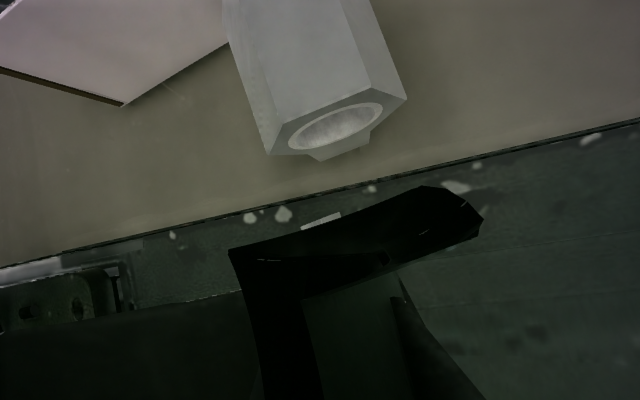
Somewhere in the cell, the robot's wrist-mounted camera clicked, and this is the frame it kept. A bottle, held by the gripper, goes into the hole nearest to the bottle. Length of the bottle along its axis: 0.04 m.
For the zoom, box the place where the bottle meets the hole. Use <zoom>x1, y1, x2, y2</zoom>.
<zoom>190, 40, 460, 310</zoom>
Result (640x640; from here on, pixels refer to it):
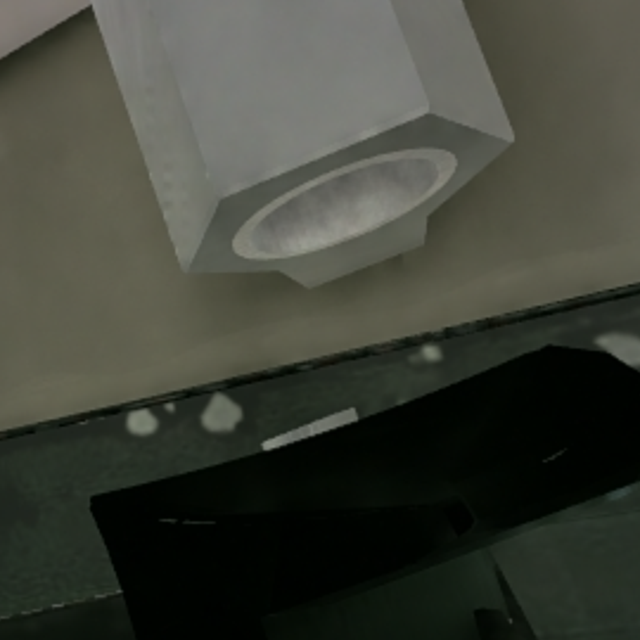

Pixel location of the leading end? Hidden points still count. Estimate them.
[307, 425]

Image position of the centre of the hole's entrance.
[343, 210]

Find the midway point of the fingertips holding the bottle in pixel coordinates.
[350, 521]

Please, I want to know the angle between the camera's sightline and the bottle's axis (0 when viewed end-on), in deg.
89.0°

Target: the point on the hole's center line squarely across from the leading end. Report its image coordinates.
[409, 389]

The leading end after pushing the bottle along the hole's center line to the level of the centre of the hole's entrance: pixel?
[245, 248]

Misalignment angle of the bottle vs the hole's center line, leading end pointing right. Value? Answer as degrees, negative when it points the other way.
-2.0

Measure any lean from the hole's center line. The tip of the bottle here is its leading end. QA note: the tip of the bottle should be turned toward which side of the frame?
Right

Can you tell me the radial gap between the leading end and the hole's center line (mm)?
13 mm

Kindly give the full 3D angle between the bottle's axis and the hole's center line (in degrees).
2.0°
